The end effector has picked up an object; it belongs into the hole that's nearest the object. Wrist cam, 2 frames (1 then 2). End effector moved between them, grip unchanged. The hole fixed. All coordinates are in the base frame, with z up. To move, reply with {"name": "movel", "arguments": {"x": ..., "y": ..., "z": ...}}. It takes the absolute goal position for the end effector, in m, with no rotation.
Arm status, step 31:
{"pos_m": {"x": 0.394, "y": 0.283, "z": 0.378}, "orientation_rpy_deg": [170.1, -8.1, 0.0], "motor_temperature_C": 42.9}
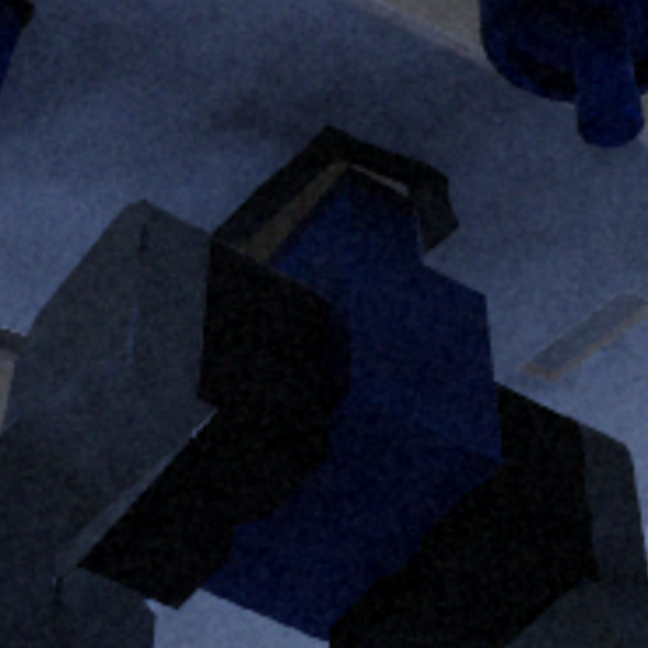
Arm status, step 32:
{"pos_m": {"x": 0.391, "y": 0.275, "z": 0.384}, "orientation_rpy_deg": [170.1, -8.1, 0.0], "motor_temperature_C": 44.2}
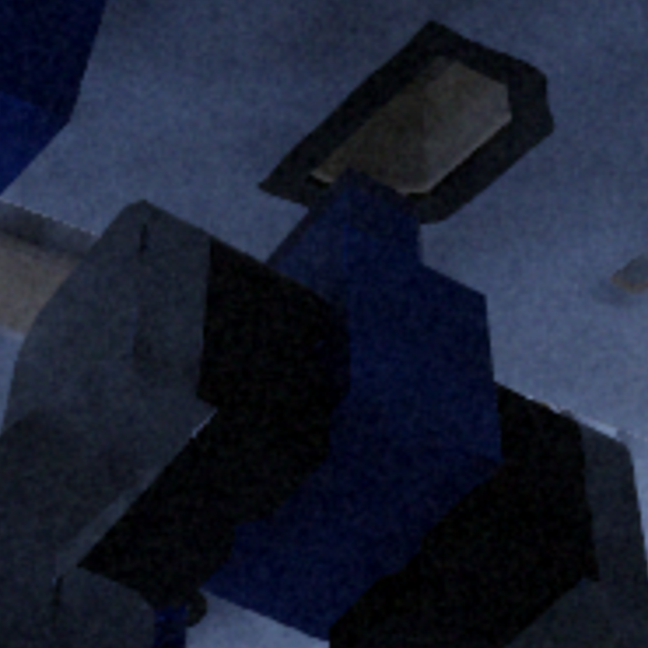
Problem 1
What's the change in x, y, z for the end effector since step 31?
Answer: {"x": -0.003, "y": -0.008, "z": 0.006}
